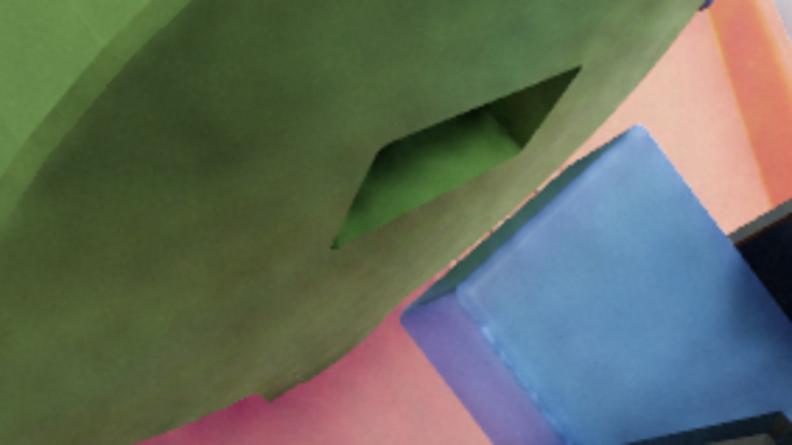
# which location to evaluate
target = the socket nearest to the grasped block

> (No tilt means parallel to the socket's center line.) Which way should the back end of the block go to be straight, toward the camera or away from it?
Toward the camera, by 15°.
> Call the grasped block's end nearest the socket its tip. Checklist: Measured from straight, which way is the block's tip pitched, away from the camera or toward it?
The tip is pitched 15° toward the camera.
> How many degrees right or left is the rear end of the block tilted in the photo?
4° left.
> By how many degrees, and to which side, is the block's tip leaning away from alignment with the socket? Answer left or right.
4 degrees, right
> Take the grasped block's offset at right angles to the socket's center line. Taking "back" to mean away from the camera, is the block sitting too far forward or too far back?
too far forward
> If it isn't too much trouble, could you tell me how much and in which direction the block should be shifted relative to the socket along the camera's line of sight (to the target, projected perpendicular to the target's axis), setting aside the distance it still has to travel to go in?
2.7 mm away from the camera
